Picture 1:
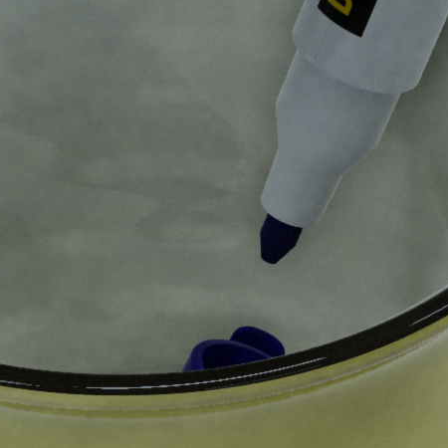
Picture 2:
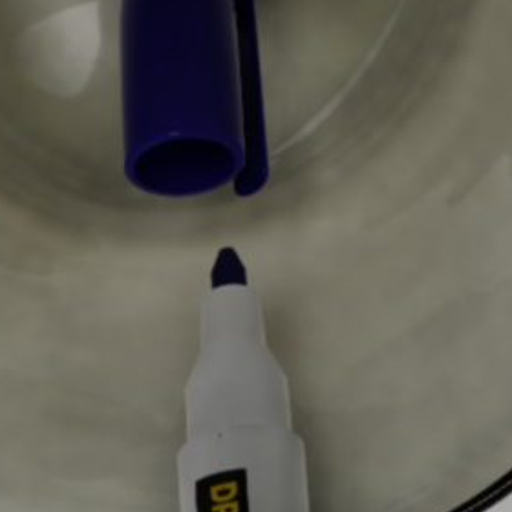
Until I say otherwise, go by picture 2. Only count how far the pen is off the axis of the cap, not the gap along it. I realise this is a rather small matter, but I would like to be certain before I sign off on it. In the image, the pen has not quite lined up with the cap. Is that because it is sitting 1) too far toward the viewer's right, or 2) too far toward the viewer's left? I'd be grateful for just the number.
1
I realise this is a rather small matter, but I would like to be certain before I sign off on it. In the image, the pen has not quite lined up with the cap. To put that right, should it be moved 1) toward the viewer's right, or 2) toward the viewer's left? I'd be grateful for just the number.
2
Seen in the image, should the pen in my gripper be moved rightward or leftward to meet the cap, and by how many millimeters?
Leftward, 4.8 mm
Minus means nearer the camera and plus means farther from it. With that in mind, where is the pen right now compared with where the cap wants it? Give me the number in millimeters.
-2.5 mm
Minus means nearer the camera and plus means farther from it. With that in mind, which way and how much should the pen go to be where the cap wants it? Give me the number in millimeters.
+2.5 mm
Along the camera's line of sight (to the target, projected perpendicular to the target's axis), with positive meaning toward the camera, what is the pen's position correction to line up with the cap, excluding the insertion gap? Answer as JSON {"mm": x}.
{"mm": -2.5}
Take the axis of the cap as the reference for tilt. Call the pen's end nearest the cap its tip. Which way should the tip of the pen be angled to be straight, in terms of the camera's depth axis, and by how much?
Toward the camera, 7°
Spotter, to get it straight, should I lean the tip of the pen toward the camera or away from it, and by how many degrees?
Toward the camera, 7°
